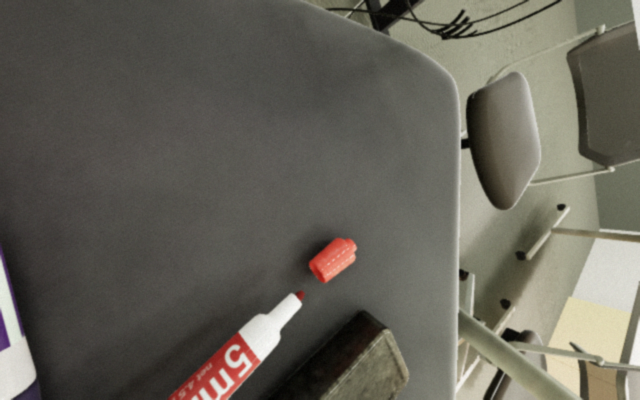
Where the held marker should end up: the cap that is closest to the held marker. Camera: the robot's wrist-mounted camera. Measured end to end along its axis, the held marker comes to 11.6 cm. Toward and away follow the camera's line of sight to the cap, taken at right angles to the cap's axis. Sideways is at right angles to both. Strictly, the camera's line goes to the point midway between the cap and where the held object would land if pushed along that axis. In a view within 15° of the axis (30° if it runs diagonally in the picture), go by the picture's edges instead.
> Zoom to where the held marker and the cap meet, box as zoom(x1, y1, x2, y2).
zoom(220, 220, 350, 350)
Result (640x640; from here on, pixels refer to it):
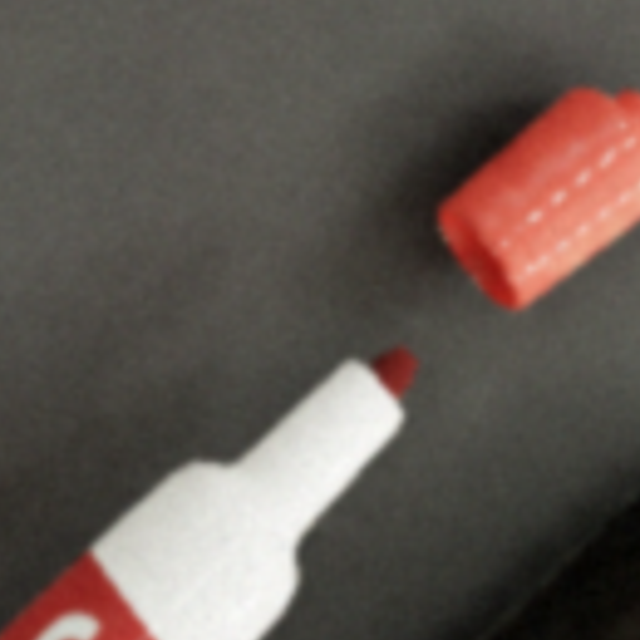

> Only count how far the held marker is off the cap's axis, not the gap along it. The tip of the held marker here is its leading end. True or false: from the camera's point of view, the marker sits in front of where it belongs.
True

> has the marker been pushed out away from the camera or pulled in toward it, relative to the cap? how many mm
pulled in toward the camera, 6.7 mm

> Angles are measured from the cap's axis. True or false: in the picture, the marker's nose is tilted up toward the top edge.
True

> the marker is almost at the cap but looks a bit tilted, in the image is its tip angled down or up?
its tip is angled up.

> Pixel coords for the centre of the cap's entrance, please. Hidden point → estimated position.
x=477, y=259

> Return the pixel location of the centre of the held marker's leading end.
x=410, y=355

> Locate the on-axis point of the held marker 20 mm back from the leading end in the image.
x=269, y=498

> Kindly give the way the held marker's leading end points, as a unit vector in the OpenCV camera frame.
[0.68, -0.54, 0.50]

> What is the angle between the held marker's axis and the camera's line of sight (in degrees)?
77

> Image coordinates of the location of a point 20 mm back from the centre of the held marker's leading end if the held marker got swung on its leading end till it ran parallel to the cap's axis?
x=257, y=483

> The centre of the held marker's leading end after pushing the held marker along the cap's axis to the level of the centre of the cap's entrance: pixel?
x=507, y=273
